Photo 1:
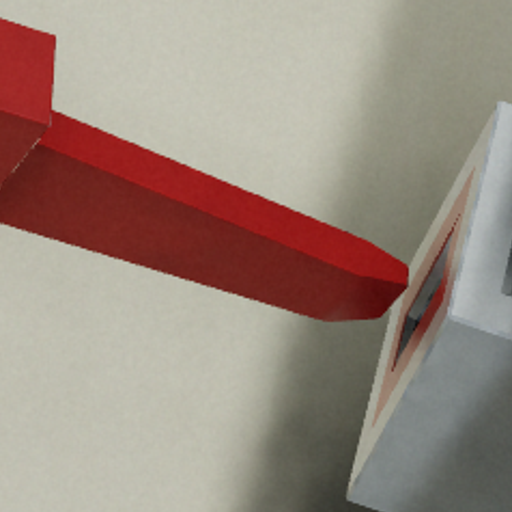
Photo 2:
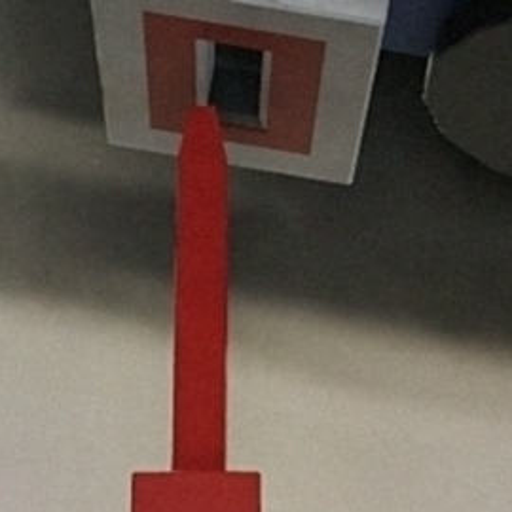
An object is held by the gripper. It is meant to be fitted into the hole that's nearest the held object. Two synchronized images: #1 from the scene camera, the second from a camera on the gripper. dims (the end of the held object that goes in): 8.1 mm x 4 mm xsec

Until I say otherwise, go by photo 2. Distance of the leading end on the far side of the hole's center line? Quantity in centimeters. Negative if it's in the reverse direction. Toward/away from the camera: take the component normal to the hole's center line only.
0.38

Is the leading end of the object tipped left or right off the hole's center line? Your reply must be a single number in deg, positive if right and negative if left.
-8.9

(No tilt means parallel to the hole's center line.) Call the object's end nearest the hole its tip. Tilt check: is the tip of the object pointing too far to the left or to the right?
left

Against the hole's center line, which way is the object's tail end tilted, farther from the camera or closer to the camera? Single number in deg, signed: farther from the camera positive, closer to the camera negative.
-11.8

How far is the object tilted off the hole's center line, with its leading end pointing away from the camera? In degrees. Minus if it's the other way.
11.8

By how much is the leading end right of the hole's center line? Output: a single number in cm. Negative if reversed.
-0.17

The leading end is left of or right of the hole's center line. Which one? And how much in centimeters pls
left, 0.17 cm
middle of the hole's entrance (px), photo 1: x=424, y=298
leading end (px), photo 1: x=393, y=293
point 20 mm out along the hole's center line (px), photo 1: x=193, y=219
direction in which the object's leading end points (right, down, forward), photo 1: [0.90, 0.26, 0.35]
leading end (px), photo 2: x=203, y=124
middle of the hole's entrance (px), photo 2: x=232, y=86
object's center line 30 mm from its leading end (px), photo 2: x=201, y=459
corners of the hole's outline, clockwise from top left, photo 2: x=202, y=42, x=266, y=54, x=259, y=125, x=201, y=115
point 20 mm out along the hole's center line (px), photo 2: x=188, y=324
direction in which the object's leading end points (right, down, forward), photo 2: [0.00, -0.96, 0.30]
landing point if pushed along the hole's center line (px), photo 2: x=207, y=101
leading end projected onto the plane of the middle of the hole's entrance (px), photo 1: x=417, y=301
